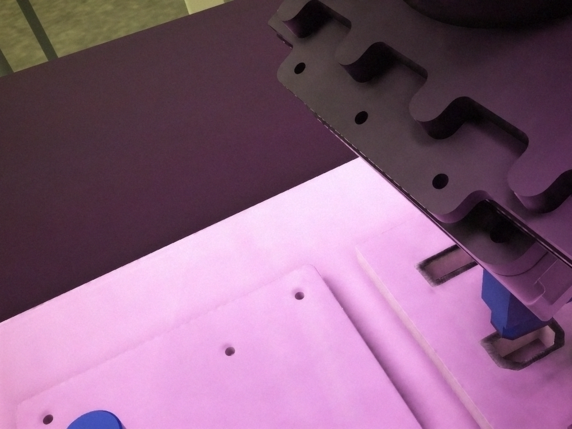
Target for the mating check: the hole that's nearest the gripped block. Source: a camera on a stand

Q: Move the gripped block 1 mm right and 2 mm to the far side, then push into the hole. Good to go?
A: No. Turn the gripped block 4° counterclockwise, as seen from its upper end. Then make that move, and push it straight in.

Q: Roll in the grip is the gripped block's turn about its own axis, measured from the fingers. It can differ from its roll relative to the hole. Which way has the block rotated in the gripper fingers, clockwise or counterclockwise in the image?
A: Clockwise

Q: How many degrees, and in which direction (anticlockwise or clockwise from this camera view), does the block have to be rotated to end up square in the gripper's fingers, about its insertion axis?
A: 9°, anticlockwise
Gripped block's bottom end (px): (523, 321)
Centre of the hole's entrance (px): (526, 341)
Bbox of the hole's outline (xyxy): [491, 318, 555, 362]
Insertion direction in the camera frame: [0.20, 0.69, 0.70]
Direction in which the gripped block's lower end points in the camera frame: [0.16, 0.70, 0.70]
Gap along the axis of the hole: 12 mm
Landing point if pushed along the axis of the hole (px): (521, 345)
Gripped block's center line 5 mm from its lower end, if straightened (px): (524, 311)
